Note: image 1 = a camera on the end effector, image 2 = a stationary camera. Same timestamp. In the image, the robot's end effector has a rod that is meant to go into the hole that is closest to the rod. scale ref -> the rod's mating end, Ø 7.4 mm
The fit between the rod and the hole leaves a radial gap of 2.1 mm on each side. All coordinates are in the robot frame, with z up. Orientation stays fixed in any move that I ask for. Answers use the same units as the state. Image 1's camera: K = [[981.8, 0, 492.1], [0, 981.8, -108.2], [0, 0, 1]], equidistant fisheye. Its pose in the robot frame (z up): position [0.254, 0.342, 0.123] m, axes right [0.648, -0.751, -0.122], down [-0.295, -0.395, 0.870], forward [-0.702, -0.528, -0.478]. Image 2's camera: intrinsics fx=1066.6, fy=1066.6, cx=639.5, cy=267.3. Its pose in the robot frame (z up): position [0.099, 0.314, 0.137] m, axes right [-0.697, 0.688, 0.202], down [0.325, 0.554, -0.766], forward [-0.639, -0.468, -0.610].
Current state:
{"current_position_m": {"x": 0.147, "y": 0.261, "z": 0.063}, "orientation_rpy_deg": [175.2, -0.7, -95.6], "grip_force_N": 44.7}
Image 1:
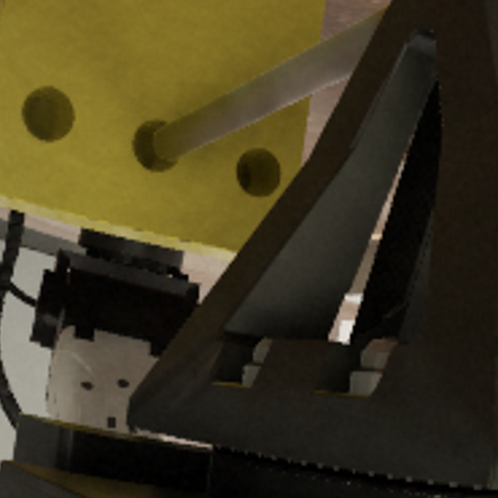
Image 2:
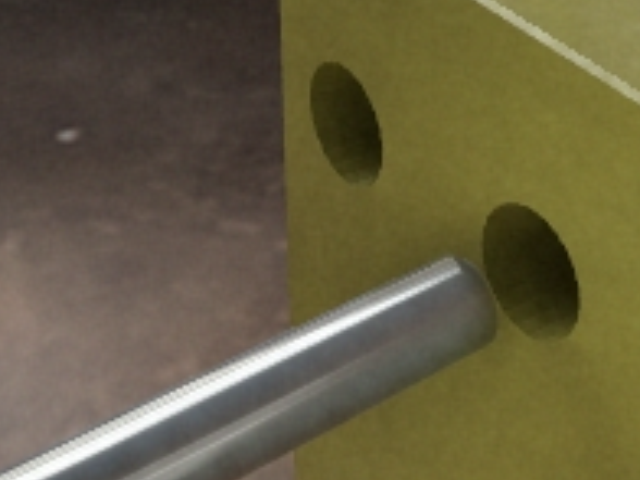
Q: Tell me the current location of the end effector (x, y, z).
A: {"x": 0.147, "y": 0.261, "z": 0.063}

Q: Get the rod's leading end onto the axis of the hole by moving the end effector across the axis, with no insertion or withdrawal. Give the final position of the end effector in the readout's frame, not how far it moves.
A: {"x": 0.147, "y": 0.261, "z": 0.063}
